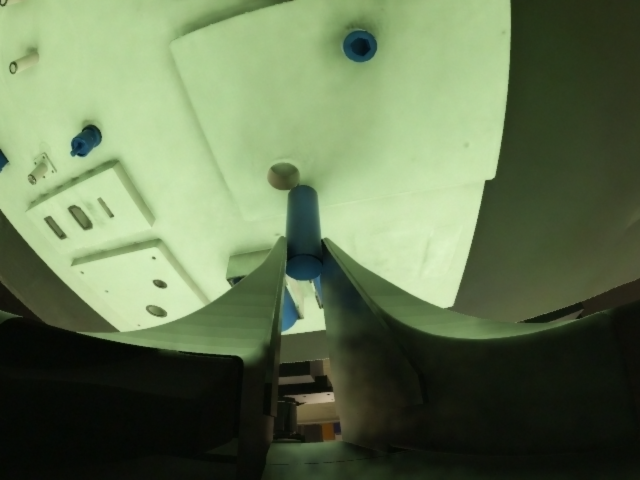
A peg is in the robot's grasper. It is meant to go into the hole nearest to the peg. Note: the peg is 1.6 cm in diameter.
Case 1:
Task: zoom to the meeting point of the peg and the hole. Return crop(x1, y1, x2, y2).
crop(210, 130, 390, 310)
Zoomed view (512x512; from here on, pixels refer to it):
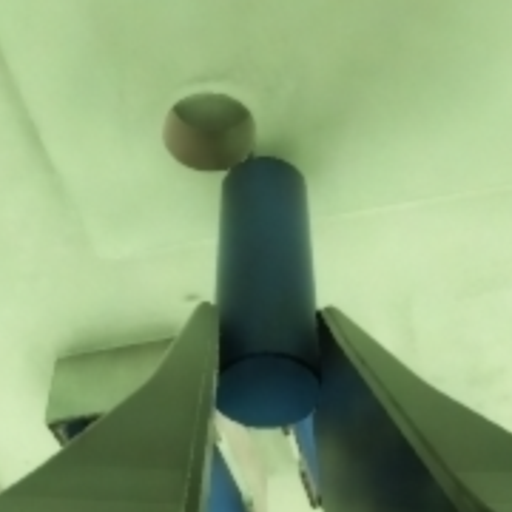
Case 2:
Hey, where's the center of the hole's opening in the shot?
(209, 133)
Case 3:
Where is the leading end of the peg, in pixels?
(264, 191)
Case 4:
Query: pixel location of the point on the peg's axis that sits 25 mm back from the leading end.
(265, 278)
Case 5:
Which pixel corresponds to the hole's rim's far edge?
(209, 172)
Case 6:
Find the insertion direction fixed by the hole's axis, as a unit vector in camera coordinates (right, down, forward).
[-0.05, -0.71, 0.70]
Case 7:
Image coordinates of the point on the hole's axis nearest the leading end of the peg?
(208, 141)
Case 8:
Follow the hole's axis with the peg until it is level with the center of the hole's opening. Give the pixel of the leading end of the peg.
(264, 183)
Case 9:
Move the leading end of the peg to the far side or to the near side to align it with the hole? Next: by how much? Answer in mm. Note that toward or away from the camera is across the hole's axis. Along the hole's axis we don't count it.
10.7 mm to the near side
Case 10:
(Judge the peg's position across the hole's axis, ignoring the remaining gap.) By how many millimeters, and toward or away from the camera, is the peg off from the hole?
10.7 mm away from the camera.
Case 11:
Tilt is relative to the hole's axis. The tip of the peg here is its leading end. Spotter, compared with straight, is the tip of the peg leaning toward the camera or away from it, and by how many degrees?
Away from the camera, 2.9°
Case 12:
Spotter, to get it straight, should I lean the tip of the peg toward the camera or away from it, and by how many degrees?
Toward the camera, 2.9°
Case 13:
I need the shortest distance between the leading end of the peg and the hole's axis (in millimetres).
14.8
